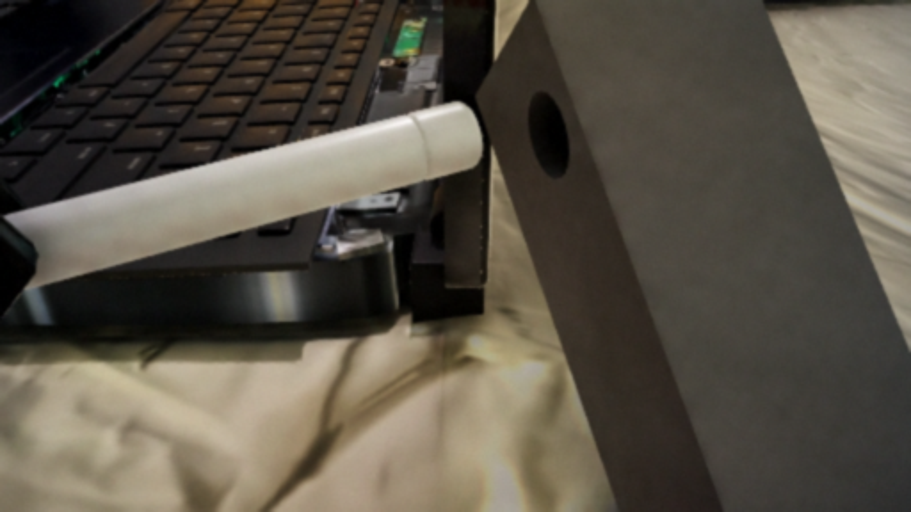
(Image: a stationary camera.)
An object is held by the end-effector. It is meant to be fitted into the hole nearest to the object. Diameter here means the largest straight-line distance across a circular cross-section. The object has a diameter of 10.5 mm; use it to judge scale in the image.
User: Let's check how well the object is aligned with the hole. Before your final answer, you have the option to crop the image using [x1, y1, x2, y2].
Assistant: [250, 0, 670, 420]
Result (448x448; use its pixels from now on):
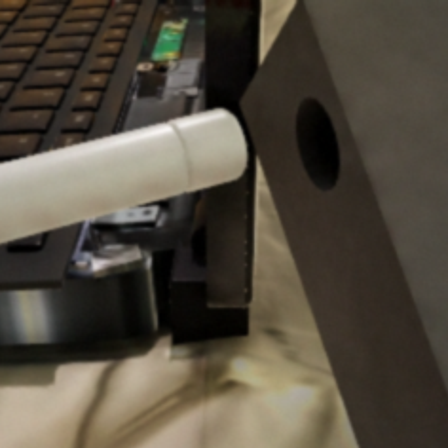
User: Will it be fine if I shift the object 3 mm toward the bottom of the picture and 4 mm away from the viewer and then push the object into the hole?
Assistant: Yes. It's already straight, so go ahead.
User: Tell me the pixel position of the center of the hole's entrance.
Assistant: (316, 144)
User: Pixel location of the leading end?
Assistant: (236, 141)
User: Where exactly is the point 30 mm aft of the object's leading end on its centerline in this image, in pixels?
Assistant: (36, 194)
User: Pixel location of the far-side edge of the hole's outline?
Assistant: (298, 148)
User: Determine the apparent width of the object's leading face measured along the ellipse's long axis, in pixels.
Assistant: 71 px
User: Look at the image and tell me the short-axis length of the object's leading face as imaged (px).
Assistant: 23 px
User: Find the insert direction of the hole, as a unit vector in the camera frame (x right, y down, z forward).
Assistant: [0.93, -0.25, 0.28]
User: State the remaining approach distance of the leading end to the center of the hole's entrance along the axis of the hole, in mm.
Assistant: 14 mm
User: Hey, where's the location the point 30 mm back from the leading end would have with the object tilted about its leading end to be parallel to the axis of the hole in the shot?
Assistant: (34, 187)
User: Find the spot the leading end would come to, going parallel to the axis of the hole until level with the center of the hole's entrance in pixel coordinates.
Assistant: (322, 121)
